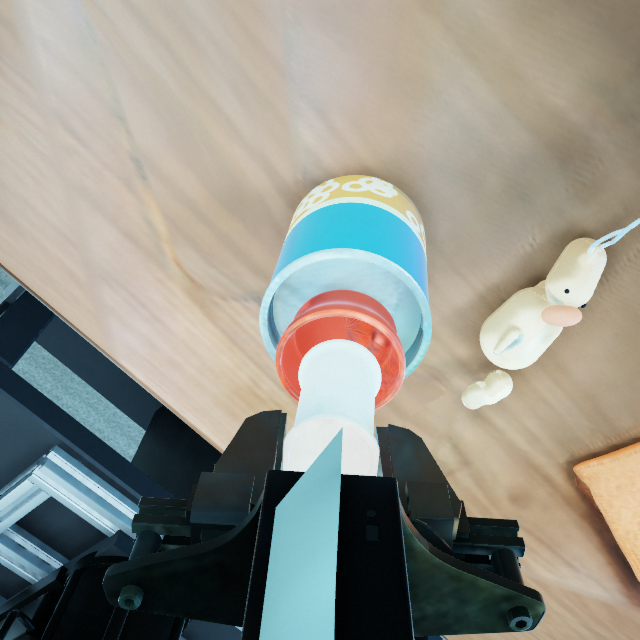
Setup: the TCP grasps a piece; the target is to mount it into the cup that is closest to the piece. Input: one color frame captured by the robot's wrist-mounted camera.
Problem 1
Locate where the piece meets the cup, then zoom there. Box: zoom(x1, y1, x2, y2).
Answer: zoom(220, 260, 460, 500)
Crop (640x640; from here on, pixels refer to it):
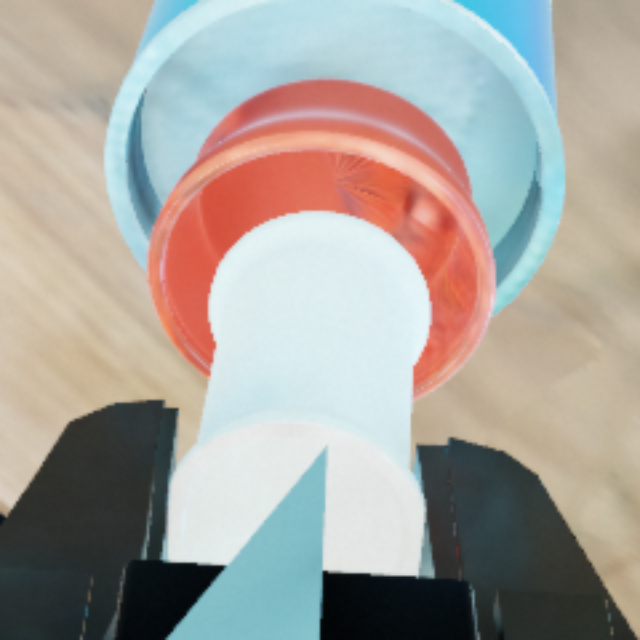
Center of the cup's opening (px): (319, 286)
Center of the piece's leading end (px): (319, 307)
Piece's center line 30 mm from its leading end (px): (305, 435)
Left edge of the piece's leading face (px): (211, 292)
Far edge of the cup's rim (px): (302, 408)
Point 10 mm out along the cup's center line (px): (313, 331)
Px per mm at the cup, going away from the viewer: 6.0
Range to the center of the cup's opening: 24.7 cm
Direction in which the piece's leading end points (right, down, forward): [0.08, -0.43, 0.90]
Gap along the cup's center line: 5 mm
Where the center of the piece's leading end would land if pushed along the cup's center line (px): (322, 285)
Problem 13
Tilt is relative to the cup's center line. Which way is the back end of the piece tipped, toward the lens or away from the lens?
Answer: Toward the lens
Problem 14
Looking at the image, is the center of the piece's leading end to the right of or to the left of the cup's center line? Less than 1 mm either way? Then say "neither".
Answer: neither
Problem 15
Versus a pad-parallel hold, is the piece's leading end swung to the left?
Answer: No
